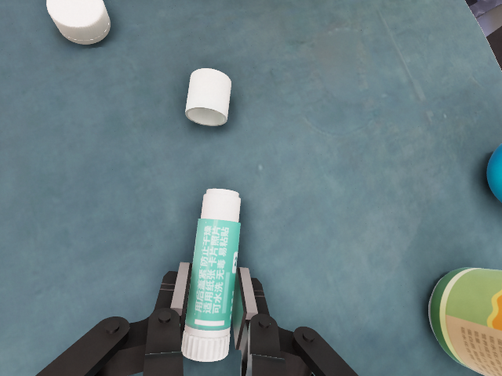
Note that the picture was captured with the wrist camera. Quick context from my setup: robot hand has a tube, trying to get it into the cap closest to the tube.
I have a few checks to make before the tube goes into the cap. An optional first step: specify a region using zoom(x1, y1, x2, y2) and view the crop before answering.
zoom(70, 10, 380, 320)
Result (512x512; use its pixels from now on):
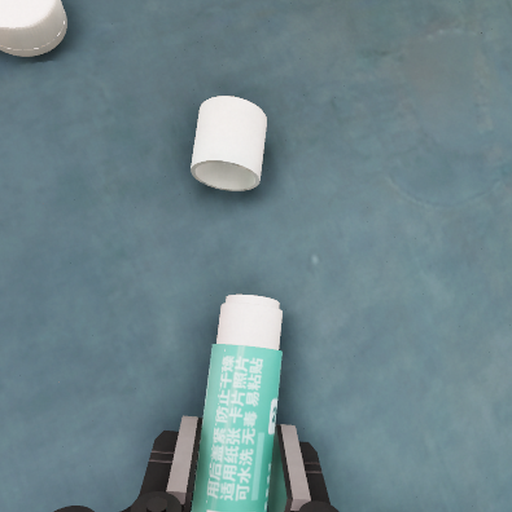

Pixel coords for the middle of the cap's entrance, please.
(225, 176)

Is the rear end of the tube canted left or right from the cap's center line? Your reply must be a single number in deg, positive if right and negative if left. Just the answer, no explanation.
0

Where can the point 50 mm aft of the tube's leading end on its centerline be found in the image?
(236, 447)

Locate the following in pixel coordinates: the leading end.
(253, 299)

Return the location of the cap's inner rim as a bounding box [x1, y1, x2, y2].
[195, 162, 255, 189]

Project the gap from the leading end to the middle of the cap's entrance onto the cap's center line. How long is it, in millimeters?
44 mm

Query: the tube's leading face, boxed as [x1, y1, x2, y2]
[226, 294, 279, 304]

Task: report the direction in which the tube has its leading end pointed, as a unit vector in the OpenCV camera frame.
[0.09, -0.98, 0.19]

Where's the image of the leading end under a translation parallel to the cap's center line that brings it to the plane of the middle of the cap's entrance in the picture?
(266, 183)
